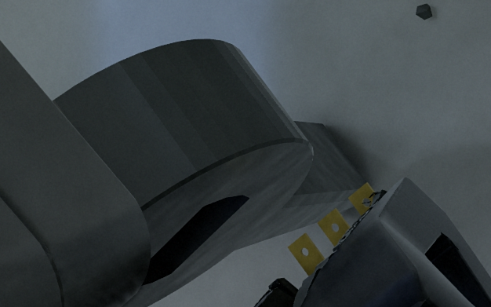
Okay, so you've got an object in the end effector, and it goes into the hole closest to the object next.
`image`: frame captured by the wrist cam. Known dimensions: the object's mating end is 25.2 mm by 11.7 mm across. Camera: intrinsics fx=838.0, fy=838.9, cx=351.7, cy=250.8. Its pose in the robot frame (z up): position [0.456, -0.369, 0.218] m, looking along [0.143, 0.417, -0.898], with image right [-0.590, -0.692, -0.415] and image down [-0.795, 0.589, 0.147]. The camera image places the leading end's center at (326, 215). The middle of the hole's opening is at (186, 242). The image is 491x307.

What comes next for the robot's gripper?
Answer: Tilt the object's rear end 5° nearer to the camera, pivoting on its leading end. Roll it 2° anticlockwise, as seen from its rear end. Move the object 25.0 mm to the left and 5.6 mm further from the camera. Then guide it straight in.
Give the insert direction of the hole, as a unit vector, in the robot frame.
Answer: [1.00, 0.00, 0.00]
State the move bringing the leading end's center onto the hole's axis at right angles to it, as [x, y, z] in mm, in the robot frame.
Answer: [0.0, 24.5, 7.4]
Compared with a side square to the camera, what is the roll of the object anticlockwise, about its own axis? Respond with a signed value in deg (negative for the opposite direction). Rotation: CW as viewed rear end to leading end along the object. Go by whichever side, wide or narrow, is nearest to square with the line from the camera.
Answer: 22
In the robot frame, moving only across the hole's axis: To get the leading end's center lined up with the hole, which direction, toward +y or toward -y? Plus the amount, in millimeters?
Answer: +y, 24.5 mm
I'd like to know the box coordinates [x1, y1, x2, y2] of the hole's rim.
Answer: [121, 195, 249, 288]
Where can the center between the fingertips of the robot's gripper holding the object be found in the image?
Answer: (353, 258)
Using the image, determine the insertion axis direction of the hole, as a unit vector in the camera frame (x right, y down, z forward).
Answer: [-0.59, -0.79, 0.14]
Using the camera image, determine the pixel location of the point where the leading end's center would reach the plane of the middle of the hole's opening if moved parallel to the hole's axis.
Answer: (286, 161)
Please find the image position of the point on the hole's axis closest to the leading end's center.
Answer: (224, 296)
